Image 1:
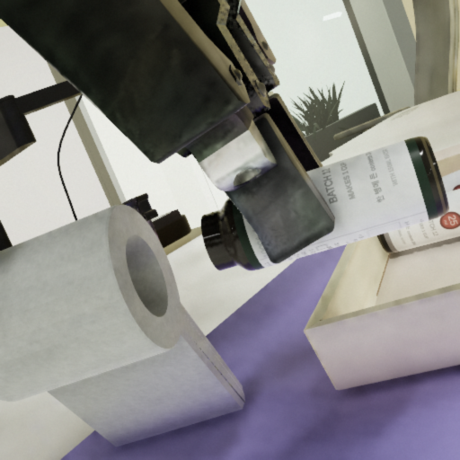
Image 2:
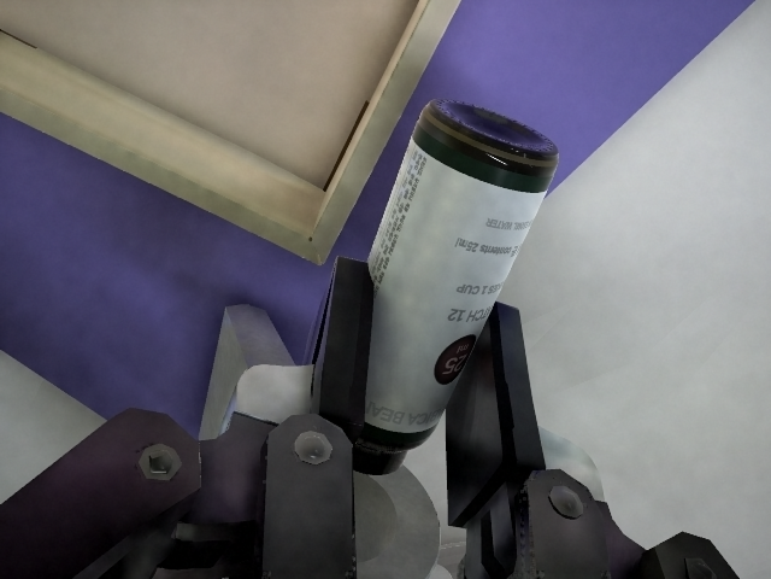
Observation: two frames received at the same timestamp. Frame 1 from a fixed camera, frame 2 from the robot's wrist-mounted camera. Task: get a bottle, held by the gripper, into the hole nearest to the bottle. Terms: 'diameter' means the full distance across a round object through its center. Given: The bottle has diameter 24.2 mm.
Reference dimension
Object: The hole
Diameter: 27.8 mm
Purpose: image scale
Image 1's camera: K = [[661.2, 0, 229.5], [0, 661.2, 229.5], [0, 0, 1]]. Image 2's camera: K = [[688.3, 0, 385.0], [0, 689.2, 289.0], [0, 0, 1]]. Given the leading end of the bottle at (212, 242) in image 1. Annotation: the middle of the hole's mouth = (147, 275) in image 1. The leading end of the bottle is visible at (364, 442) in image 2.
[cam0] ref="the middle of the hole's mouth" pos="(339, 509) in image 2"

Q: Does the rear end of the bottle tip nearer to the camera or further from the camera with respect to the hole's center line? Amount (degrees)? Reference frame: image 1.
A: nearer, 1°
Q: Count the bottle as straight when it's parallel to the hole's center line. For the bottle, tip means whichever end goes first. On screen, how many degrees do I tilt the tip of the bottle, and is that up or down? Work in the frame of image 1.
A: 3°, down
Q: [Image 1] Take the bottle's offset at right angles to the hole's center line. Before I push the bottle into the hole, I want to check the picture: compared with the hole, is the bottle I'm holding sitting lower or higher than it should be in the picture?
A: higher
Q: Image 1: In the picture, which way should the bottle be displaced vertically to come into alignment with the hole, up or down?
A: Down
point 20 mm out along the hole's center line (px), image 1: (204, 254)
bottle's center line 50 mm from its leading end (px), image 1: (369, 194)
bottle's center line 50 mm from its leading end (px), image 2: (450, 232)
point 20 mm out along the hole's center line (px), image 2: (362, 448)
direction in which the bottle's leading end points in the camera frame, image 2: [-0.32, 0.84, 0.45]
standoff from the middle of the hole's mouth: 24.0 mm
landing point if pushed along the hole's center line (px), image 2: (335, 518)
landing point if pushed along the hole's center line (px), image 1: (144, 267)
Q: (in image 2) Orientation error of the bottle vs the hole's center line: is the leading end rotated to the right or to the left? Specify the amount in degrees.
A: left, 1°
